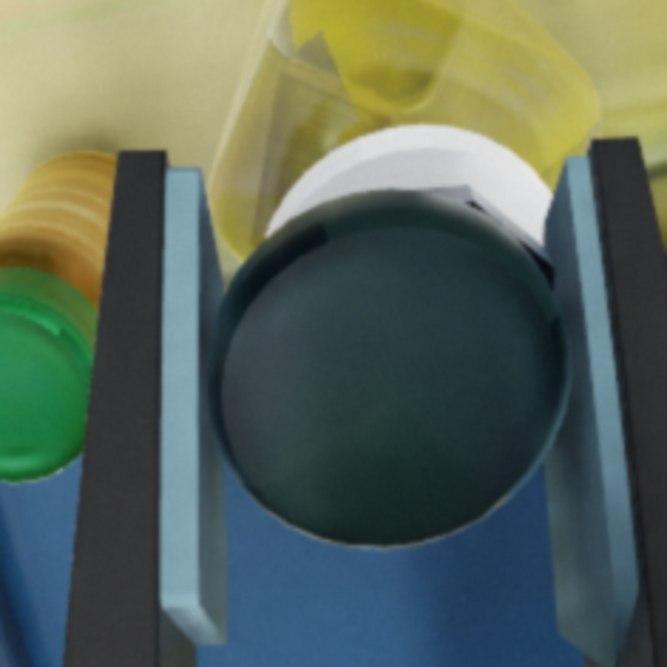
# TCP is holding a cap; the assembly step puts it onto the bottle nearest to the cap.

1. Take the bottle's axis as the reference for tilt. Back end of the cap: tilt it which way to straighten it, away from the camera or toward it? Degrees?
Away from the camera, 5°
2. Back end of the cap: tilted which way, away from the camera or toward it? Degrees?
Toward the camera, 5°
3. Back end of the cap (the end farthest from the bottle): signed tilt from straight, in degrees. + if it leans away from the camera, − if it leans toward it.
-5°
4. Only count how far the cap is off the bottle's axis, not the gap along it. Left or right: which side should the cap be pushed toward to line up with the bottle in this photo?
right
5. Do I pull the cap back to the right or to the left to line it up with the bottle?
right
